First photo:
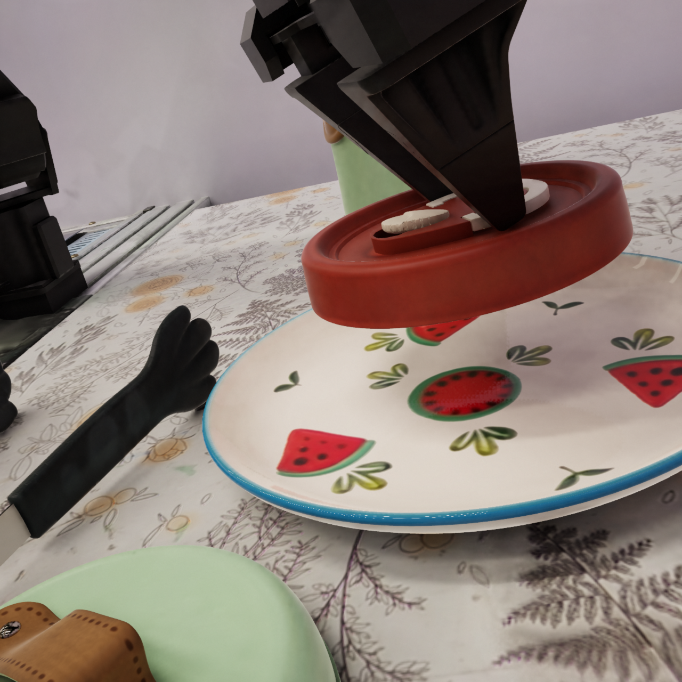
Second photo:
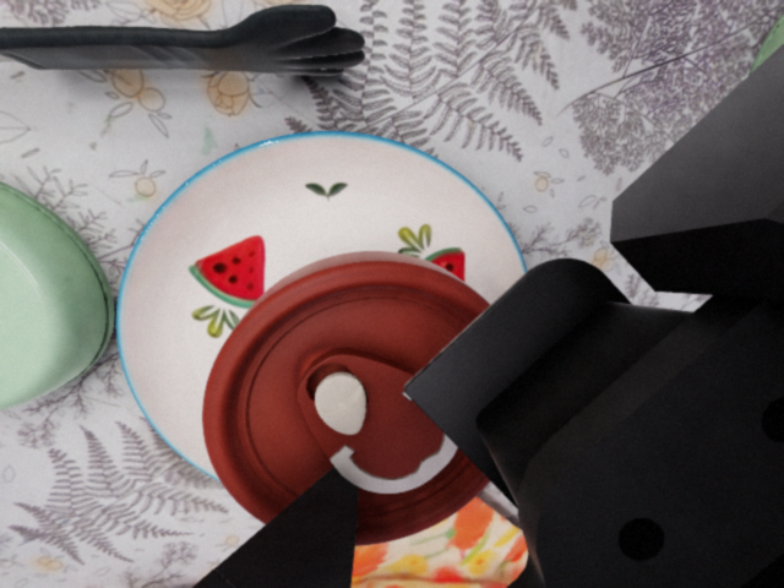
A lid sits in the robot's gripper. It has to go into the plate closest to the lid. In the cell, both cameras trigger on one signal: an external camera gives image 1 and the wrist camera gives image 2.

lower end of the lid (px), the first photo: x=464, y=260
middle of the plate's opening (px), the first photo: x=468, y=346
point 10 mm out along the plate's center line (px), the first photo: x=463, y=321
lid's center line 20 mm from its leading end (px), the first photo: x=452, y=208
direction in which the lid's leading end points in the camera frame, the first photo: [0.27, 0.90, 0.35]
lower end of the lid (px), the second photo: x=372, y=391
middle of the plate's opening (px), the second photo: x=348, y=356
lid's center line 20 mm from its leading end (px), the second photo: x=378, y=424
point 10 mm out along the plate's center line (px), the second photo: x=349, y=366
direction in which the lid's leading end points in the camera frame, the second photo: [-0.16, -0.25, 0.96]
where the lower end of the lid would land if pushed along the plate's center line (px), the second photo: x=367, y=355
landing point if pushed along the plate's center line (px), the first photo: x=477, y=335
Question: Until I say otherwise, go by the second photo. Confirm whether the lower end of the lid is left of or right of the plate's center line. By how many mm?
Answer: right, 9 mm
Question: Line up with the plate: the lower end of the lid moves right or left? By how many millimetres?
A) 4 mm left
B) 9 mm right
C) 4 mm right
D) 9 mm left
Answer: D
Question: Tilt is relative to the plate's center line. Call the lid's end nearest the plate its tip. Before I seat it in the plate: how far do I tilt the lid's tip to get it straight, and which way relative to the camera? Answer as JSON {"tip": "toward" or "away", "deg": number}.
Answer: {"tip": "toward", "deg": 3}
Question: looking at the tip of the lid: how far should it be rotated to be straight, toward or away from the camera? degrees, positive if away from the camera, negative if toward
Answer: -3°
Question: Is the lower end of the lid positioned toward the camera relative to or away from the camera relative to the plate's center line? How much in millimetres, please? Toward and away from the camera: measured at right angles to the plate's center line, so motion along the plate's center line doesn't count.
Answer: away, 1 mm
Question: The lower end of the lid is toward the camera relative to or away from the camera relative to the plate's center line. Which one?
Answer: away
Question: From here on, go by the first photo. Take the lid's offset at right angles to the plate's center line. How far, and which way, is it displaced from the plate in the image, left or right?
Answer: 4 mm right
